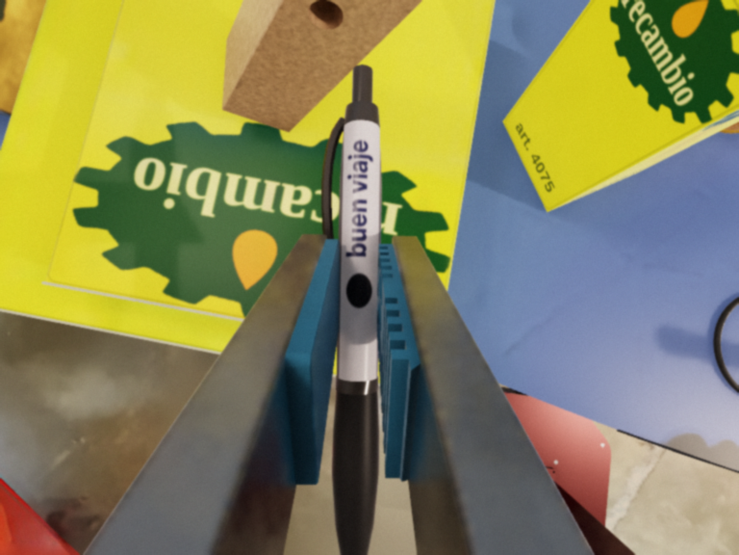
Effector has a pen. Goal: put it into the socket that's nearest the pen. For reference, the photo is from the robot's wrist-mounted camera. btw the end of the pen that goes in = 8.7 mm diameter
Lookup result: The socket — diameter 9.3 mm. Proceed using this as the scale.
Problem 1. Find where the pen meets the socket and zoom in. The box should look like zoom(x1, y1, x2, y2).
zoom(260, 0, 500, 240)
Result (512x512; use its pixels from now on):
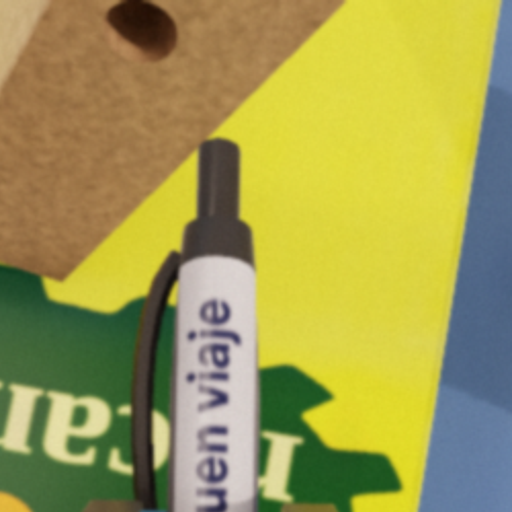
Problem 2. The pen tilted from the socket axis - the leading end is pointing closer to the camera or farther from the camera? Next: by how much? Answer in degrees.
closer, 3°
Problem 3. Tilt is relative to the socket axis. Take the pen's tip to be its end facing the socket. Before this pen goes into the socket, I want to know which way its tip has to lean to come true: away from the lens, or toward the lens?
Away from the lens
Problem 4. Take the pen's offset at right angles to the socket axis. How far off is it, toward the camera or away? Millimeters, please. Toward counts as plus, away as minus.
+3.7 mm
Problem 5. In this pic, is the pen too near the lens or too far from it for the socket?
Too near
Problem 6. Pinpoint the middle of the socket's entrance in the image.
(140, 32)
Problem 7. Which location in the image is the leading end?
(219, 151)
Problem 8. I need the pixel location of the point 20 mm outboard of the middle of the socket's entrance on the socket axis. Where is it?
(134, 183)
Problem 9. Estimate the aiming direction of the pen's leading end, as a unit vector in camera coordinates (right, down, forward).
[0.02, -1.00, 0.04]
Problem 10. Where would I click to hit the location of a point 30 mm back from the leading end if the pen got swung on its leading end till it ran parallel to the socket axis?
(212, 395)
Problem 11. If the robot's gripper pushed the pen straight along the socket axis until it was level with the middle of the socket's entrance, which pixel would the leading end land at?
(222, 16)
